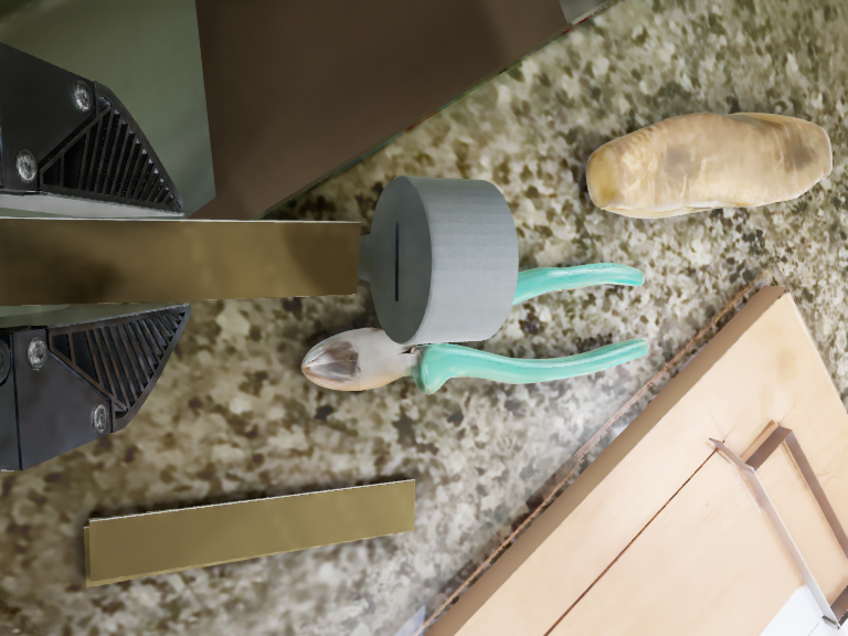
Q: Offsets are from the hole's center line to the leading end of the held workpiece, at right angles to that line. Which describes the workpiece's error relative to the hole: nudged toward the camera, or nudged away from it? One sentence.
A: It's nudged away from the camera.
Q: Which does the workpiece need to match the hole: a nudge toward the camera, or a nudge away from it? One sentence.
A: It needs a nudge toward the camera.
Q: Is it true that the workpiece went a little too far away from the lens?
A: Yes
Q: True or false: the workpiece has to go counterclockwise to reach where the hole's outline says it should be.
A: True.
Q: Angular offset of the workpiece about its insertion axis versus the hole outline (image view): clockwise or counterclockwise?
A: clockwise
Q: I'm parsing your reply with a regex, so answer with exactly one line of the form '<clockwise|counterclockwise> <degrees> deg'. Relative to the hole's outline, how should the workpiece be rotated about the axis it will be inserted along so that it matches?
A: counterclockwise 12 deg
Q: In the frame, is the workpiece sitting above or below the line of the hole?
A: Above
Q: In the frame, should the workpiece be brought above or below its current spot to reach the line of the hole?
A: Below
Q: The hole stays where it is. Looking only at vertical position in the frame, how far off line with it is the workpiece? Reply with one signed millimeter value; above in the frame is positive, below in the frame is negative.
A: +0.9 mm
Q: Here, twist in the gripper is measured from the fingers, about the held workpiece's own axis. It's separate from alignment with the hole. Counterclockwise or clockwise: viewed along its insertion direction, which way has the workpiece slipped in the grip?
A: It has slipped clockwise in the grip.
